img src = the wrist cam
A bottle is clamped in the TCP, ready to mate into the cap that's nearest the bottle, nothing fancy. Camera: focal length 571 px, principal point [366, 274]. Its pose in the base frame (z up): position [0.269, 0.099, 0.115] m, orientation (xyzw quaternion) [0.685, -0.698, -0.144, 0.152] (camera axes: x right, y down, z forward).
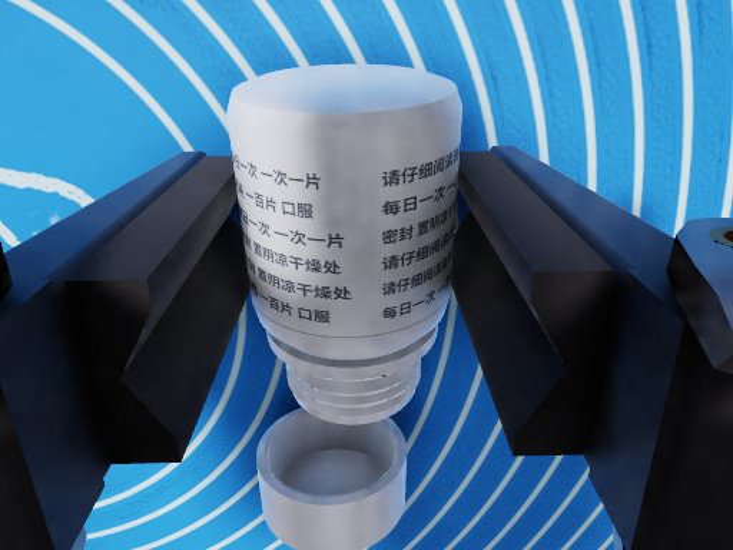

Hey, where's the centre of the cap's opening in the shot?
[331, 445]

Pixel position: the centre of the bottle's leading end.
[354, 381]

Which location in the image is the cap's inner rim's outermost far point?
[331, 405]

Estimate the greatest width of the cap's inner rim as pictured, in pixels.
130 px

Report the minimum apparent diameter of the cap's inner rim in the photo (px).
89 px

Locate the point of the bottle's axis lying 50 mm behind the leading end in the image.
[346, 136]

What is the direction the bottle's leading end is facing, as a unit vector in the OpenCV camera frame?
[0.02, 0.87, 0.49]

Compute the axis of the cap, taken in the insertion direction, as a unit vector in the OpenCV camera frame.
[0.01, 0.91, 0.41]

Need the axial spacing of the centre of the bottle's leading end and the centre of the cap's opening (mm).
15.8 mm

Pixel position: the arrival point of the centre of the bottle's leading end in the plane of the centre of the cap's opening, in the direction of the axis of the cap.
[356, 443]

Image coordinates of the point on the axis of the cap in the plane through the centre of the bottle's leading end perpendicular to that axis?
[328, 383]

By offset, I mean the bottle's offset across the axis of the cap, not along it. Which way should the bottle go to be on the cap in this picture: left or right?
left

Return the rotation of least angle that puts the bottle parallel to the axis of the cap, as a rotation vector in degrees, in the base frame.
[0, 5, 0]

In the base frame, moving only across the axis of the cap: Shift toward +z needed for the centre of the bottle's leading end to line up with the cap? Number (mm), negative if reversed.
0.6

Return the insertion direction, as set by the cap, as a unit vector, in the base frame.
[-1.00, 0.00, 0.00]

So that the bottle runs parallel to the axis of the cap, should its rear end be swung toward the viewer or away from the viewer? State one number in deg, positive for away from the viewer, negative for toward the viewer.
5

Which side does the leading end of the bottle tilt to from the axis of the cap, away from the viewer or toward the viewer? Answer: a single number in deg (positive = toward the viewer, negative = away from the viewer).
-5

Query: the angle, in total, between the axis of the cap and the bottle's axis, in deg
5°
